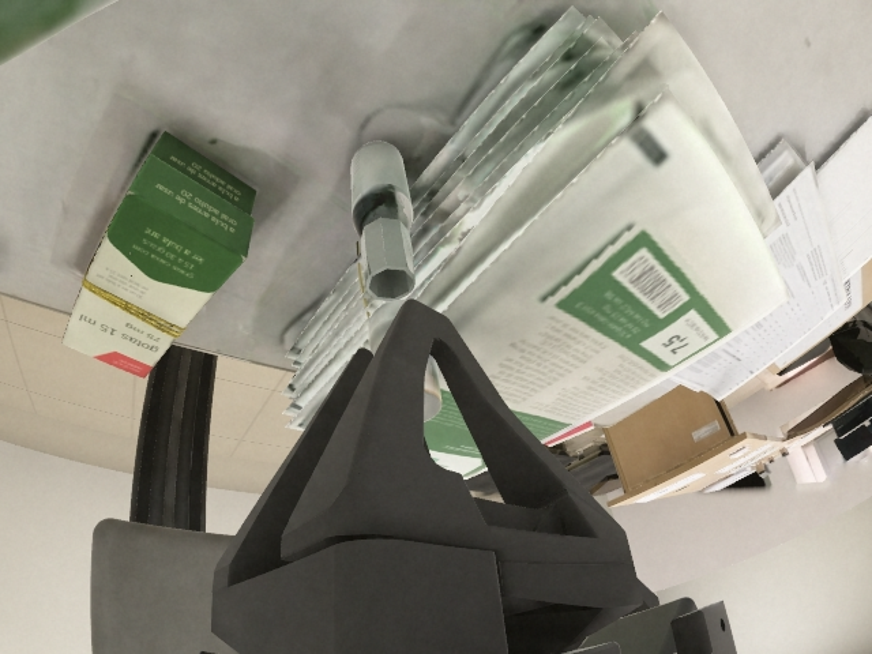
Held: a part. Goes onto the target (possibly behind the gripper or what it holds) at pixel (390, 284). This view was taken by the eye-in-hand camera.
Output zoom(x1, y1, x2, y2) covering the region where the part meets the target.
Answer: zoom(340, 220, 480, 360)
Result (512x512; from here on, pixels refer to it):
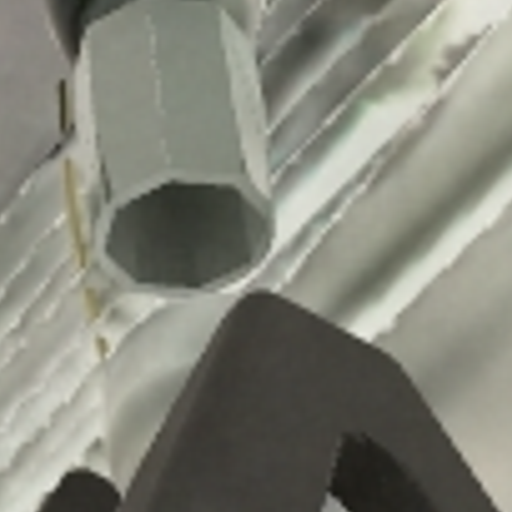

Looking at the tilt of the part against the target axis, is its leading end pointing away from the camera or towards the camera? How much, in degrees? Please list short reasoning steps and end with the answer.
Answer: Leading end at [223, 379]
10 mm back along its center line: [234, 477]
If it were straight, that would be at [238, 479]
The difference has a component of 2.9 px towards the camera
At about 7.01 px/mm, that's 2.9 / 7.01 = 0.4 mm
Its back end leans asin(0.4 / 10) = 2° that way, so its leading end points away from the camera
Answer: away, 2°

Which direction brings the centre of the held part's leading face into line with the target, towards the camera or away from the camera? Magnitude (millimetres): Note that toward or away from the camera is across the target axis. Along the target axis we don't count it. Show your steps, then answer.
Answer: Leading end at [223, 379], target at [184, 237]
Gap along the axis ≈ 15.0 mm
Pushed straight on, it lands at [203, 245]
Its miss has a component of 10.6 px away from the camera
Scale that way ≈ 7.62 px/mm
Offset = 10.6 / 7.62 = 1.4 mm
Answer: towards, 1.4 mm
